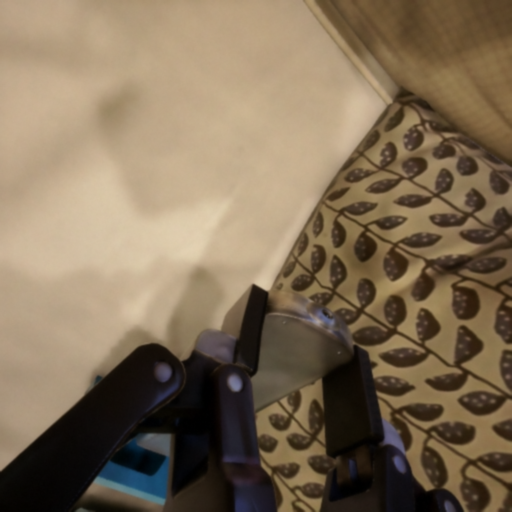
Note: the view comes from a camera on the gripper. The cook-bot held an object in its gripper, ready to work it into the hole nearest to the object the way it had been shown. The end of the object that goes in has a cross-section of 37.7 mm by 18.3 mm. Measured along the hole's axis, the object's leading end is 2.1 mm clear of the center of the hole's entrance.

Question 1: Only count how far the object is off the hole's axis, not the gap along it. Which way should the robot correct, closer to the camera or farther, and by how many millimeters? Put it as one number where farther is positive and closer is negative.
-9.2 mm
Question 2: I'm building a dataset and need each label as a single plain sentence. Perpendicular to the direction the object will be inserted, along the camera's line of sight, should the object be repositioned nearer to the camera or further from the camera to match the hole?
It should be repositioned nearer to the camera.
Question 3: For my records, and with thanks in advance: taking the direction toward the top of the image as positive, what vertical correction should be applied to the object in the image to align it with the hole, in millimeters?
-2.9 mm
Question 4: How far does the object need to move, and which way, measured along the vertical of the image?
2.9 mm toward the bottom
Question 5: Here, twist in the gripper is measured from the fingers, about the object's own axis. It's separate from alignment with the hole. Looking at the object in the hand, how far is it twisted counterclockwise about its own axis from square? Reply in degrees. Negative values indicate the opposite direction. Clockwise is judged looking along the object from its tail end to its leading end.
3
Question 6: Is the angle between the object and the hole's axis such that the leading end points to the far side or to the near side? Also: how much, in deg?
8 degrees to the far side
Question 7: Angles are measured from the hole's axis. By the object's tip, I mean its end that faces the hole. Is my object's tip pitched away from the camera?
Yes.
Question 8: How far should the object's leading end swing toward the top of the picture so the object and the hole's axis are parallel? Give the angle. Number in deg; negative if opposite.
12
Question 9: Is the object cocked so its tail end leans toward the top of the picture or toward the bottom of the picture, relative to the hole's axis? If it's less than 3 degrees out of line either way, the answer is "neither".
up
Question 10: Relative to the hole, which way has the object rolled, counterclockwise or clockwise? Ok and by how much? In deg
2 degrees clockwise
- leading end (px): (153, 443)
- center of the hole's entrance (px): (138, 449)
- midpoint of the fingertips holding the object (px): (297, 327)
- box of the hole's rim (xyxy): [108, 421, 169, 475]
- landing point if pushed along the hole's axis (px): (152, 443)
